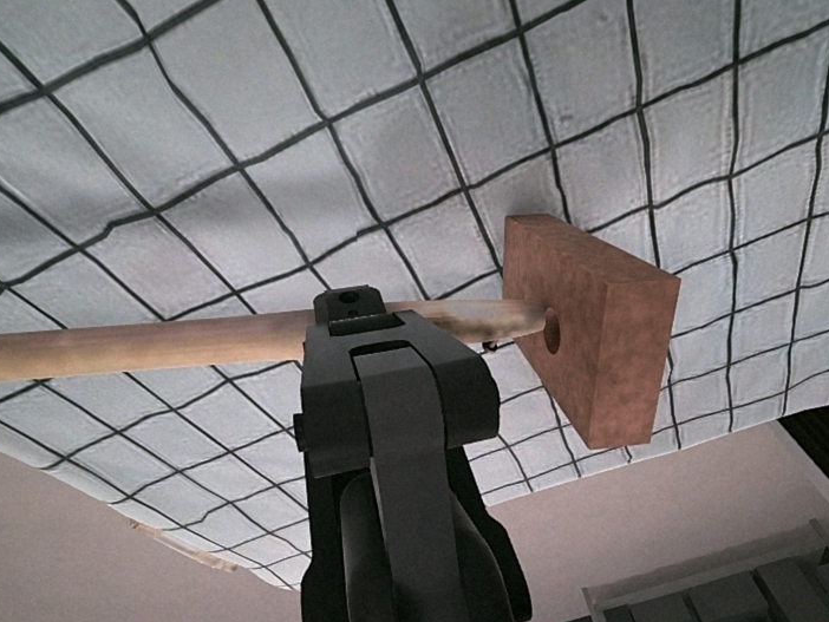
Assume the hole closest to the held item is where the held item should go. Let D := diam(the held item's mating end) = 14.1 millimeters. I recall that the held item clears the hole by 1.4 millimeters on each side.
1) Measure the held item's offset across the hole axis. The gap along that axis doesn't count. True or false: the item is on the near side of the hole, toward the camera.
False

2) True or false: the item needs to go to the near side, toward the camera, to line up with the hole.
True

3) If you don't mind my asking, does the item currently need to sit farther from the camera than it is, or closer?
closer

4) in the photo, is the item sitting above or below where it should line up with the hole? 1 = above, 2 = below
1
